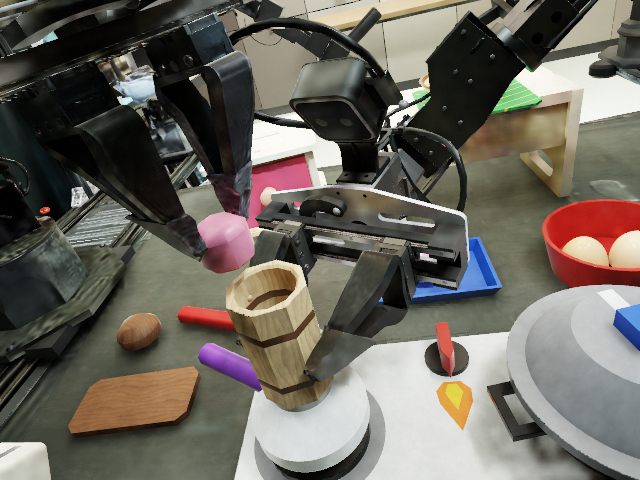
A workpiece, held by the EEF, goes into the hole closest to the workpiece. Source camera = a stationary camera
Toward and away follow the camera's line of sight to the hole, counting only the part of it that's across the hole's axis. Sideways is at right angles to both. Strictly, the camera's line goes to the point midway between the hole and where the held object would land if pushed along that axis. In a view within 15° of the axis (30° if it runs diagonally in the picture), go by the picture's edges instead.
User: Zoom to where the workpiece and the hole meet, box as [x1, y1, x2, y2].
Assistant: [130, 150, 350, 370]
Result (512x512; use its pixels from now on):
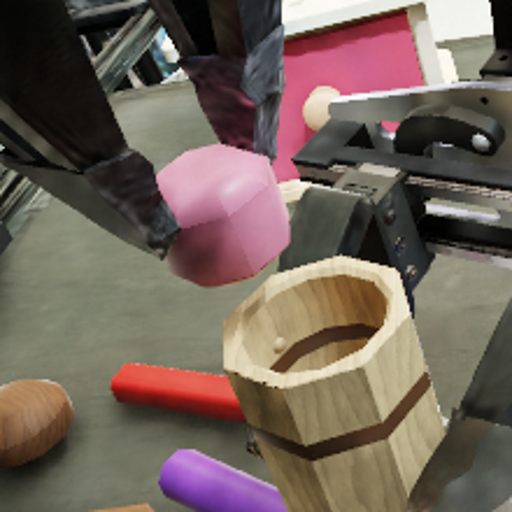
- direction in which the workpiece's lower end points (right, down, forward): [0.21, 0.78, 0.59]
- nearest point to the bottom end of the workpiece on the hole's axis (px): (297, 272)
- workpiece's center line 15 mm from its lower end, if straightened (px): (216, 203)
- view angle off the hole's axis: 54.2°
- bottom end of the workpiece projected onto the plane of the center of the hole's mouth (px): (255, 301)
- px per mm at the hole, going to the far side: 2.6
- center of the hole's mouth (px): (314, 317)
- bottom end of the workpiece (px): (238, 258)
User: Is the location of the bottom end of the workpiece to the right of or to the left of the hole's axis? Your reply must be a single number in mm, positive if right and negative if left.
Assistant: -11
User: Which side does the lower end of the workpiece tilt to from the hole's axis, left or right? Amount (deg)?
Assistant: 1.2° right
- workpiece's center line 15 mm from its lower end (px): (215, 206)
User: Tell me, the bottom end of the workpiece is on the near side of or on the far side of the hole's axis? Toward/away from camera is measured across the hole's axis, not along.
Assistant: far side
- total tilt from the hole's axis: 4.3°
